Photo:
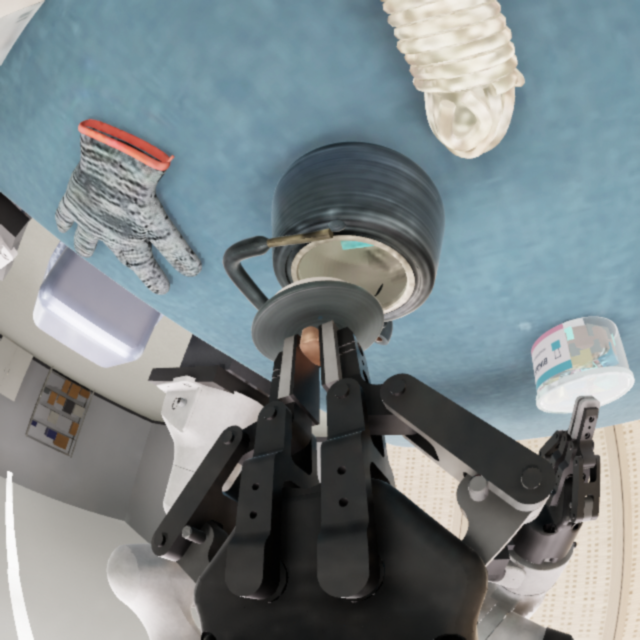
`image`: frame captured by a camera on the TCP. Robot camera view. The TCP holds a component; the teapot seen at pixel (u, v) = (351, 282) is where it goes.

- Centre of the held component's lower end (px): [315, 312]
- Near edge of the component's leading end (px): [318, 276]
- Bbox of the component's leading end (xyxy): [265, 276, 364, 342]
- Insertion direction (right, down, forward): [0.18, -0.84, 0.52]
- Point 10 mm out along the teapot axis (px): [349, 298]
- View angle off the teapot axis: 51°
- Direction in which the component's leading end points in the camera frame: [-0.14, -0.77, 0.62]
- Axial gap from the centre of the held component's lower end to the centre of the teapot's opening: 14 mm
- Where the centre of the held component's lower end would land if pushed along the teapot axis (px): [320, 290]
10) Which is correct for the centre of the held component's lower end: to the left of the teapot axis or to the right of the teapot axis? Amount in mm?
14 mm left
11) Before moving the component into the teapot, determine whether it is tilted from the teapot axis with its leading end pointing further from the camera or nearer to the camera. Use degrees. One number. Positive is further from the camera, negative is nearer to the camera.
9
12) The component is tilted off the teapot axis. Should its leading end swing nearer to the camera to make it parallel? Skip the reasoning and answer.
Yes
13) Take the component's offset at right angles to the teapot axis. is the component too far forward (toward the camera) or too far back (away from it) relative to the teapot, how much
too far back, 11 mm
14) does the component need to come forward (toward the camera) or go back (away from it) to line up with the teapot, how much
forward, 11 mm
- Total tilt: 19°
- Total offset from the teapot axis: 18 mm
